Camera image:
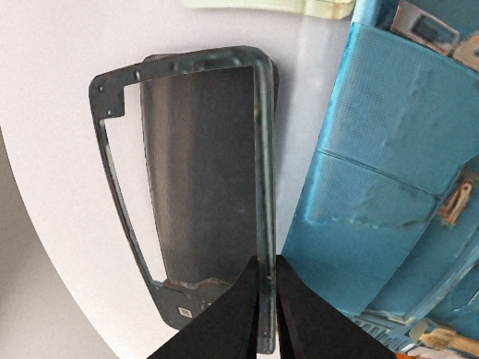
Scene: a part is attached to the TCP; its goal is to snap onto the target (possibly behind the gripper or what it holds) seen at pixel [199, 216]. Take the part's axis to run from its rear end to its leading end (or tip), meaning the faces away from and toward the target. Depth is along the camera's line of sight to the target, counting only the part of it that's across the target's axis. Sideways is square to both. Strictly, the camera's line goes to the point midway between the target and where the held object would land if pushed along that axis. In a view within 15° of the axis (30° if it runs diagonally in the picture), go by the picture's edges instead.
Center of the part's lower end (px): (190, 245)
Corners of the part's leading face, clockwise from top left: (91, 78), (273, 40), (275, 353), (167, 321)
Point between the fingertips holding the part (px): (267, 265)
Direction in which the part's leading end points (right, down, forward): [0.28, -0.51, 0.81]
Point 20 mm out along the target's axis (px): (178, 239)
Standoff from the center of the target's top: 0.018 m
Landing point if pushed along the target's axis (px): (208, 224)
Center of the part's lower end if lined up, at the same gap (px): (180, 236)
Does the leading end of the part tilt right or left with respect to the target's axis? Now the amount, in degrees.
1° left
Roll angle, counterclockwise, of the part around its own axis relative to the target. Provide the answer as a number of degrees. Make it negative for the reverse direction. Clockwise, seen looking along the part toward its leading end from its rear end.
10
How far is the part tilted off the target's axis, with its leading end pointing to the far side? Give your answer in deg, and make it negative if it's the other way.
5
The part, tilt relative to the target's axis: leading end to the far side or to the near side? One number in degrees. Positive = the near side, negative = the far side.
-5
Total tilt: 5°
